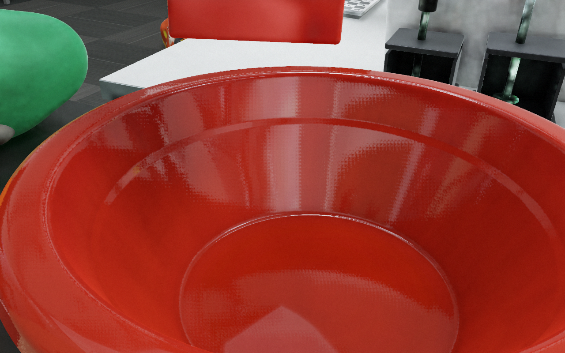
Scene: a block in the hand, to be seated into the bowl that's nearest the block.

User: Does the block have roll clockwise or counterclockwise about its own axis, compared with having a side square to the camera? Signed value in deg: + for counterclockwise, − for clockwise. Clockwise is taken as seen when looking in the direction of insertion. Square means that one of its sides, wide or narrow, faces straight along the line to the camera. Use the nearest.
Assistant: -8
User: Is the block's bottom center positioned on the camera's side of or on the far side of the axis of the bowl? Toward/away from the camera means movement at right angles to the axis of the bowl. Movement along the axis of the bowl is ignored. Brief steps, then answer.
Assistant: Bottom at (265, 19), bowl at (326, 158)
Gap along the axis ≈ 32.6 mm
Pushed straight in, it lands at (265, 119)
Its miss has a component of 36.5 px away from the camera
Scale that way ≈ 1.43 px/mm
Offset = 36.5 / 1.43 = 25.5 mm
Final answer: far side
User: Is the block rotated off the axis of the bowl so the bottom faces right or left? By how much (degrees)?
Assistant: 1° right
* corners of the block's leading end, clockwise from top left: (167, 39), (210, 0), (342, 4), (340, 45)
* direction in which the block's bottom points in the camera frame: [0.00, 0.86, 0.51]
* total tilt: 1°
